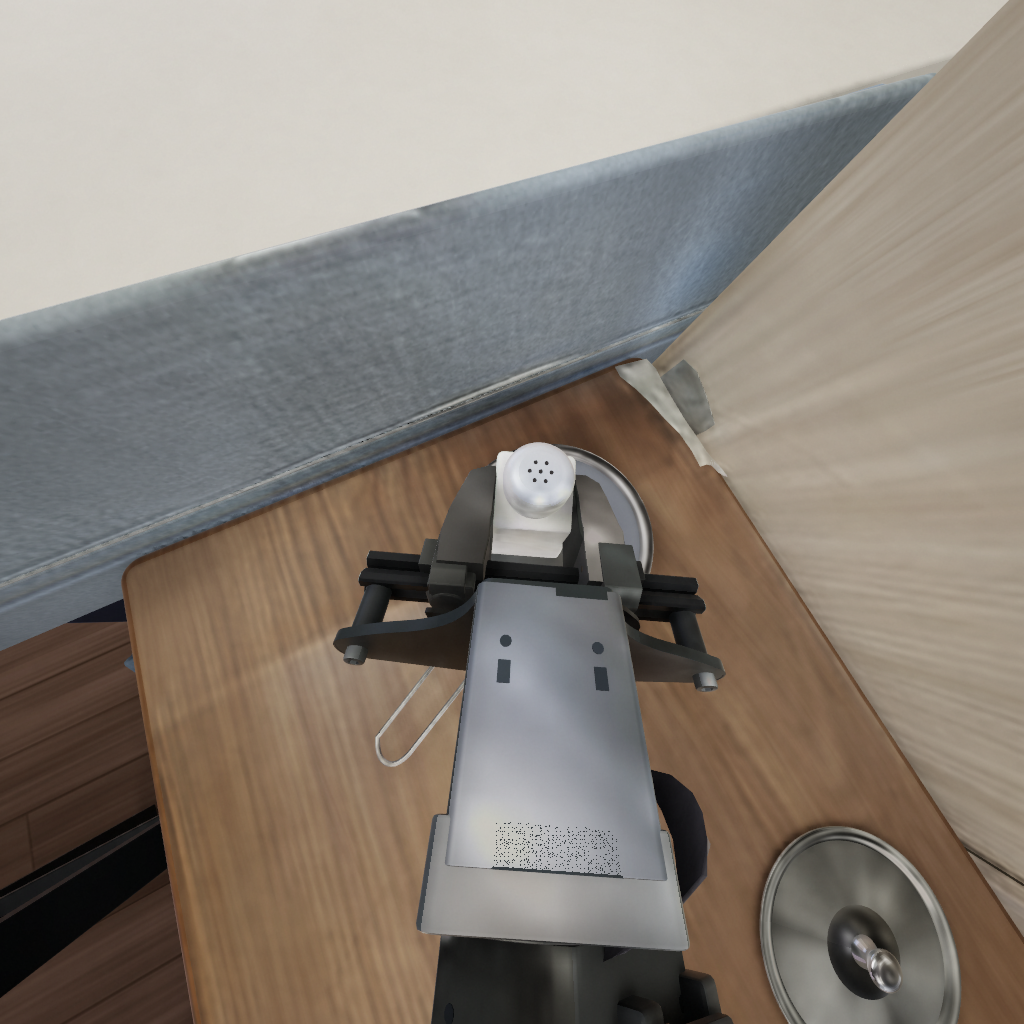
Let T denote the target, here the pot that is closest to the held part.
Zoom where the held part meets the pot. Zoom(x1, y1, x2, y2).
zoom(360, 320, 810, 770)
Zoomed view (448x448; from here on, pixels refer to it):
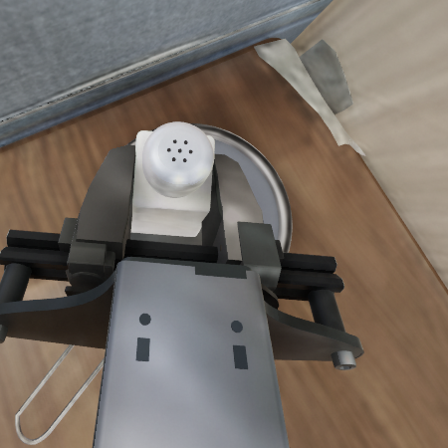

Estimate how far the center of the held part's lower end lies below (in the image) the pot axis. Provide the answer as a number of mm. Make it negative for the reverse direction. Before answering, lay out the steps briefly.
Leading end at x=164, y=201, pot at x=193, y=214
Gap along the axis ≈ 3.7 mm
Pushed straight in, it lands at x=163, y=202
Its miss has a component of 11.1 px toward the top of the picture
Scale that way ≈ 1.93 px/mm
Offset = 11.1 / 1.93 = 5.8 mm
So: -5.8

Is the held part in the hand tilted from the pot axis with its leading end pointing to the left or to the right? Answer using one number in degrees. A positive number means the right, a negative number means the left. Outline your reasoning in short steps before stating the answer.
Leading end at x=164, y=201
50 mm back along its center line: x=173, y=173
If it were straight, that would be at x=175, y=167
The difference has a component of 2.1 px to the left
At about 2.77 px/mm, that's 2.1 / 2.77 = 0.8 mm
Its back end leans asin(0.8 / 50) = 1° that way, so its leading end points to the right
So: 1

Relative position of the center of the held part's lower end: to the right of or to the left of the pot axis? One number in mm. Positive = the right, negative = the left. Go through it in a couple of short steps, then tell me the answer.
Leading end at x=164, y=201, pot at x=193, y=214
Gap along the axis ≈ 3.7 mm
Pushed straight in, it lands at x=163, y=202
Its miss has a component of 29.1 px to the left
Scale that way ≈ 1.97 px/mm
Offset = 29.1 / 1.97 = 14.8 mm
So: -14.8

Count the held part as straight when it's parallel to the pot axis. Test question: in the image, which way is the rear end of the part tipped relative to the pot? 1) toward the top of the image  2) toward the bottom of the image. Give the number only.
2

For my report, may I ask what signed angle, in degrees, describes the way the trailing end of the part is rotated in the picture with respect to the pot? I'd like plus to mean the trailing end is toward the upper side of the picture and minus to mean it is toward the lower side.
-3°

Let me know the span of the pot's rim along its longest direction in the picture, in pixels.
188 px

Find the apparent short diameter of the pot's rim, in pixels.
180 px

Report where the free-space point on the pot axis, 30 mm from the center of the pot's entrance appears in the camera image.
x=204, y=199

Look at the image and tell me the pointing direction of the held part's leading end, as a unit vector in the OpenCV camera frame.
[-0.02, 0.23, 0.97]

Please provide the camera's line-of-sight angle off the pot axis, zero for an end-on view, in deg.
15°

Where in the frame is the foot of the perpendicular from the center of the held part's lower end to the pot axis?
x=194, y=212
